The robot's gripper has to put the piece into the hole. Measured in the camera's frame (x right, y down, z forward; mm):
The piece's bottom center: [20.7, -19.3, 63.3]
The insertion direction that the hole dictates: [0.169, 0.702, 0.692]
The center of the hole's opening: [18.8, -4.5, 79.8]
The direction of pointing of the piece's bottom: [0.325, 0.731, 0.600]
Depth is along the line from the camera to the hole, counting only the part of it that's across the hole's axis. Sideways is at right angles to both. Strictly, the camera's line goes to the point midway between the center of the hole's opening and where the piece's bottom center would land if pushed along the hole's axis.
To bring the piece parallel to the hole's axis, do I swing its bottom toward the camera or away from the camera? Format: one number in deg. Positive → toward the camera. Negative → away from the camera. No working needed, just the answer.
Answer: -3
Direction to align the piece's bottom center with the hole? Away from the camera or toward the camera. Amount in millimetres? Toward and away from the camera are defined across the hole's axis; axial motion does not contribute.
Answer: away, 0.2 mm
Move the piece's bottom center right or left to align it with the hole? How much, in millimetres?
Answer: left, 5.8 mm
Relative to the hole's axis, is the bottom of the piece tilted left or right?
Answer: right
